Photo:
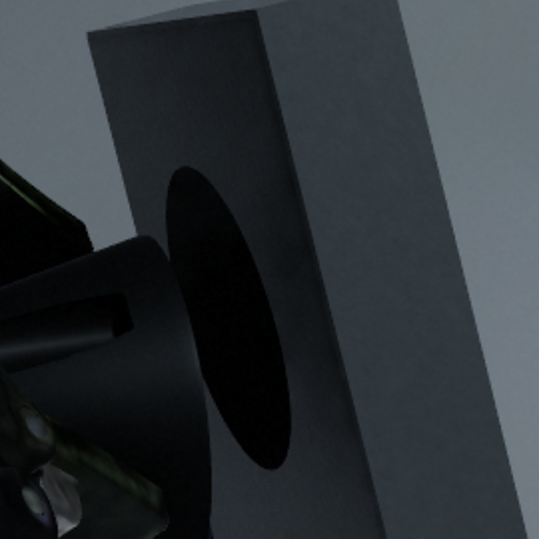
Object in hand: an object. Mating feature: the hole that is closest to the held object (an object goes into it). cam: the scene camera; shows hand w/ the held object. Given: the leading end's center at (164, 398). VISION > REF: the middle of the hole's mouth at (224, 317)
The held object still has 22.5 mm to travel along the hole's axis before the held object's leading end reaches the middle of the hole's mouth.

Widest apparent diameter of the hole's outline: 317 px
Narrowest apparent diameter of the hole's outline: 86 px
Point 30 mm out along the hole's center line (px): (87, 361)
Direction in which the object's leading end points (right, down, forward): [0.95, -0.10, 0.31]
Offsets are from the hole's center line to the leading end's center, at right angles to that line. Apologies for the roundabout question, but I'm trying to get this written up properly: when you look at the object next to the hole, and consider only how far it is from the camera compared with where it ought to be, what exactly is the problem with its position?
It's too close to the camera
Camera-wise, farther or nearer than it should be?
Nearer
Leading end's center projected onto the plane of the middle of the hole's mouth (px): (272, 363)
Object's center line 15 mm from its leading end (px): (87, 410)
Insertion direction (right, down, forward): [0.91, -0.25, 0.34]
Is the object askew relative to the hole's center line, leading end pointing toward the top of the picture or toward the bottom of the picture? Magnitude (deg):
9 degrees down
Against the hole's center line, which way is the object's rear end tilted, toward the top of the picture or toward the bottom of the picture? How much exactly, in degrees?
9 degrees up
